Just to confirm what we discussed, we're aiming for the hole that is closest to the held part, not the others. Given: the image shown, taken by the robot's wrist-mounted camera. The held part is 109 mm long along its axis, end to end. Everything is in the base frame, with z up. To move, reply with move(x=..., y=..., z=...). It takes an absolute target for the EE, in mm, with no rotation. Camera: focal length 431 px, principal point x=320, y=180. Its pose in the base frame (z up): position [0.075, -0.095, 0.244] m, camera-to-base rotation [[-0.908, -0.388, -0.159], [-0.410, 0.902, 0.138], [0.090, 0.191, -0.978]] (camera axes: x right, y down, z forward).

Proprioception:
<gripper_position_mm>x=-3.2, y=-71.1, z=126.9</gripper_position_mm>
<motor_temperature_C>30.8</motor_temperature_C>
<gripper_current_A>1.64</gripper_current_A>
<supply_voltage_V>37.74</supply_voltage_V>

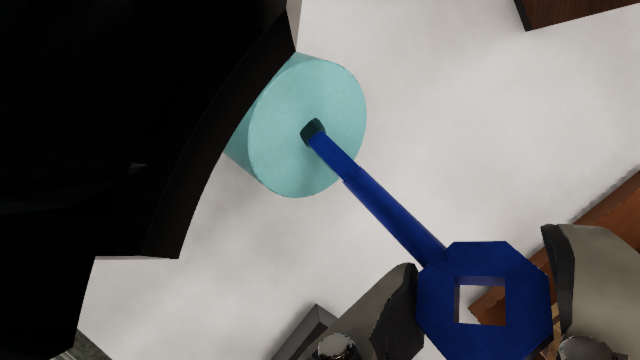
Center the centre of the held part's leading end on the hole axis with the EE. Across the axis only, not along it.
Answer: move(x=-3.1, y=-72.9, z=127.0)
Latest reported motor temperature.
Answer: 30.8 C
